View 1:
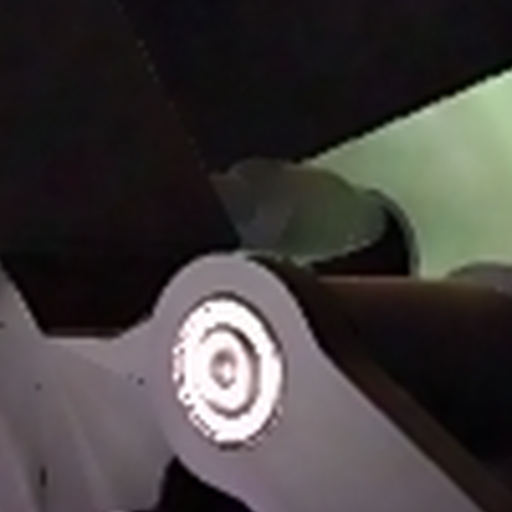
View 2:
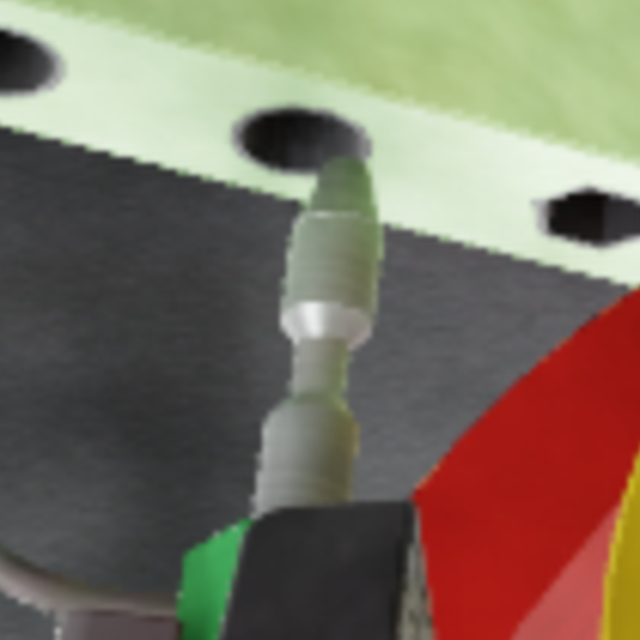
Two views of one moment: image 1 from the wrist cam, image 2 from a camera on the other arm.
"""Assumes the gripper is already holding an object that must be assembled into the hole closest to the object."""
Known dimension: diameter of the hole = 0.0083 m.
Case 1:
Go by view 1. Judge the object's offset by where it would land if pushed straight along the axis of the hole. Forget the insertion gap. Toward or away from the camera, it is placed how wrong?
Too much toward the camera

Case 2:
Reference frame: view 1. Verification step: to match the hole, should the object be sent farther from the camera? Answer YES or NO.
YES

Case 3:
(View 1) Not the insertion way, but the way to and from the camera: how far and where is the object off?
2.1 mm too close to the camera

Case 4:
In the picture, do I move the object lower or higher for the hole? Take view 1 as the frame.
Move it lower in the picture.

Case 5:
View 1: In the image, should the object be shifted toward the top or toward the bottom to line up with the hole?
Toward the bottom
